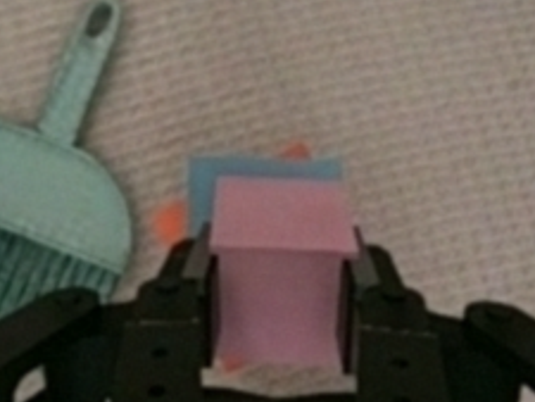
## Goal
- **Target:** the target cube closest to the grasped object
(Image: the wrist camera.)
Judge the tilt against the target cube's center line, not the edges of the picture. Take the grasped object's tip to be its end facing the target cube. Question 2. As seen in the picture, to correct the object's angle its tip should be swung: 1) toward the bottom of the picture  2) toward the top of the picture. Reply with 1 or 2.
1
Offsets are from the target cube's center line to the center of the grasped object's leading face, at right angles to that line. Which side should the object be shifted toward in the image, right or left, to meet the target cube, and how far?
Left, 3 mm
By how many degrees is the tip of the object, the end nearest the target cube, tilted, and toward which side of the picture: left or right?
7° to the right
